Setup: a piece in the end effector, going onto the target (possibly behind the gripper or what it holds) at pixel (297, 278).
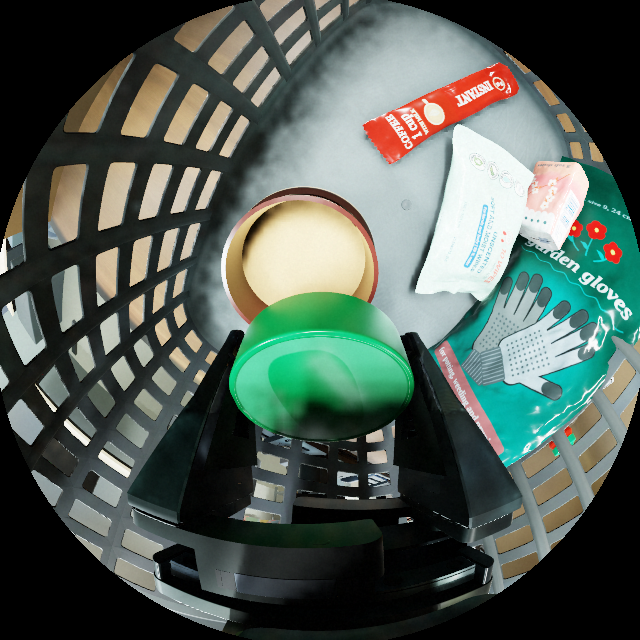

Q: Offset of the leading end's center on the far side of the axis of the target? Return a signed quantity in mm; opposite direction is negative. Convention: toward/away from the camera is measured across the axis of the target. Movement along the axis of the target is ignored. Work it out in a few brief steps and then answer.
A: Leading end at [321, 364], target at [297, 278]
Gap along the axis ≈ 6.9 mm
Pushed straight on, it lands at [322, 353]
Its miss has a component of 72.3 px away from the camera
Scale that way ≈ 2.15 px/mm
Offset = 72.3 / 2.15 = 33.6 mm
=> 33.6
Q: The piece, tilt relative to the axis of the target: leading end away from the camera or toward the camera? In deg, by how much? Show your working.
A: If it were straight, the piece would be seen about 43° from end-on
It's seen about 46° from end-on
Its back end leans 46 - 43 = 3° away from the camera, so its leading end points toward the camera
=> 3° toward
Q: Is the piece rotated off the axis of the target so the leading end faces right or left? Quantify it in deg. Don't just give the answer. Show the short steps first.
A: Leading end at [321, 364]
20 mm back along its center line: [321, 403]
If it were straight, that would be at [321, 402]
The difference has a component of 0.6 px right
At about 2.83 px/mm, that's 0.6 / 2.83 = 0.2 mm
Its back end leans asin(0.2 / 20) = 1° that way, so its leading end points left
=> 1° left
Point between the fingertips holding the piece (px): [322, 340]
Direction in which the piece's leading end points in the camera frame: [0.02, -0.57, 0.82]
